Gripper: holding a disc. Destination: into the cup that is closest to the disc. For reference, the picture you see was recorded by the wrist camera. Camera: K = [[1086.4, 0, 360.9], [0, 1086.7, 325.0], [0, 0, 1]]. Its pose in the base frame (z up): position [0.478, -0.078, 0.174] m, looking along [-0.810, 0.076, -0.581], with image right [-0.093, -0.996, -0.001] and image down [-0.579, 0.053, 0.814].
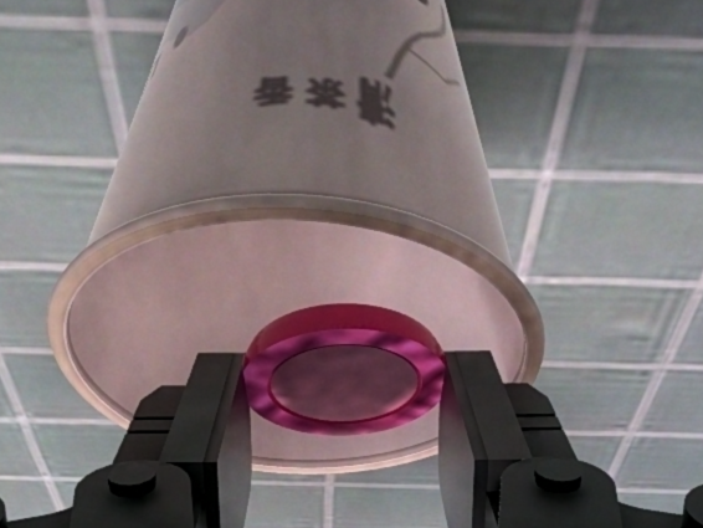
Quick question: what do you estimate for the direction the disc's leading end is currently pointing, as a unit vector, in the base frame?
[0.01, 0.02, -1.00]
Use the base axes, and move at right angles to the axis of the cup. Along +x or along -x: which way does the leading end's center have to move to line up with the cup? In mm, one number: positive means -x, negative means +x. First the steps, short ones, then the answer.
Move right ≈ -6.7 mm, along [-0.14, -0.99, 0.00]
Move to the far side ≈ 5.8 mm, along [-0.99, 0.14, 0.00]
x: -6.7 × -0.14 + 5.8 × -0.99 = -4.8 mm
Answer: 4.8
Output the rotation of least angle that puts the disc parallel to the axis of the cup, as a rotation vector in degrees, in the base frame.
[-1, 1, 0]
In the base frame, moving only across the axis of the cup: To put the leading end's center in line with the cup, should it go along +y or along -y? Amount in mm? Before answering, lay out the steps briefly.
Move right ≈ -6.7 mm, along [-0.14, -0.99, 0.00]
Move to the far side ≈ 5.8 mm, along [-0.99, 0.14, 0.00]
y: -6.7 × -0.99 + 5.8 × 0.14 = 7.4 mm
Answer: 7.4 mm +y
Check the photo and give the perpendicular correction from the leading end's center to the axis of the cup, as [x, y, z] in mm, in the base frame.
[-4.9, 7.4, 0.0]
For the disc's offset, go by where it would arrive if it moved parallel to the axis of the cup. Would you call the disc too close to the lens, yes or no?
Yes
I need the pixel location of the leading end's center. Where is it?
[344, 351]
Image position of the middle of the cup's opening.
[298, 362]
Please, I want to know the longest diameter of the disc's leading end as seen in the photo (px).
192
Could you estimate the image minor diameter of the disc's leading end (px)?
106
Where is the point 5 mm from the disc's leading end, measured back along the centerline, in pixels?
[344, 381]
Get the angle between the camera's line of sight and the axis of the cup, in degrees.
56
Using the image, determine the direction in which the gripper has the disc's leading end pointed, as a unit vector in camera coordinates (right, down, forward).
[-0.02, -0.82, 0.57]
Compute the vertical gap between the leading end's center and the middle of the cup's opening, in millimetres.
1.8
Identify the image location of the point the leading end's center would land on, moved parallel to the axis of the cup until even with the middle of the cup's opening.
[344, 341]
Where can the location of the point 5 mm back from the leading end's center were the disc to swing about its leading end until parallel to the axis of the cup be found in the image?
[343, 380]
